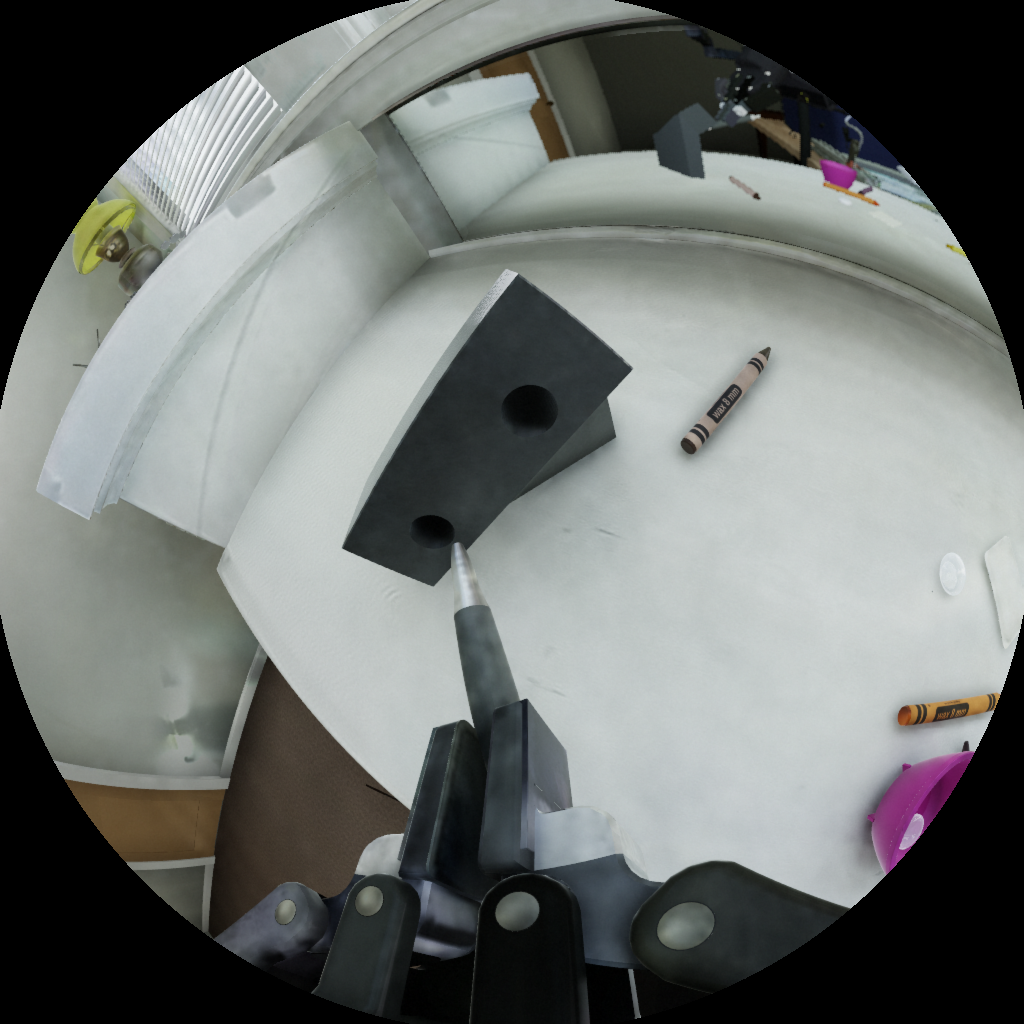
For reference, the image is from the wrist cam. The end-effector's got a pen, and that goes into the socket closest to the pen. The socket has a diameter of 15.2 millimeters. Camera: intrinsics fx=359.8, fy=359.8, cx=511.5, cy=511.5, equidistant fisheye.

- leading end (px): [457, 545]
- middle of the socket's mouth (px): [432, 532]
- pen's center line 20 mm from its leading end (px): [469, 602]
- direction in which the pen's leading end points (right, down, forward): [-0.26, -0.72, 0.65]
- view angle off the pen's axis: 52°
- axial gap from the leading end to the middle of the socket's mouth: 10 mm
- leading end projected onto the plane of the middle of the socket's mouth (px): [458, 523]

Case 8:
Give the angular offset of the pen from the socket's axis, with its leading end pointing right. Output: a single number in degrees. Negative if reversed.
-11

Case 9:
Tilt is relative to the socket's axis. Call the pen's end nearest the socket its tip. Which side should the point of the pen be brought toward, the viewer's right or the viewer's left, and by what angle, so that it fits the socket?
The viewer's right, 11°

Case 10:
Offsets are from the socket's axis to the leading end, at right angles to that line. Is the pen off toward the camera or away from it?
toward

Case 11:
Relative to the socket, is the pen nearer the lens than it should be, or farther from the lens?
Nearer

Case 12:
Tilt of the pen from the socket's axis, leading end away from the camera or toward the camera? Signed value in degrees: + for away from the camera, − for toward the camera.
-5
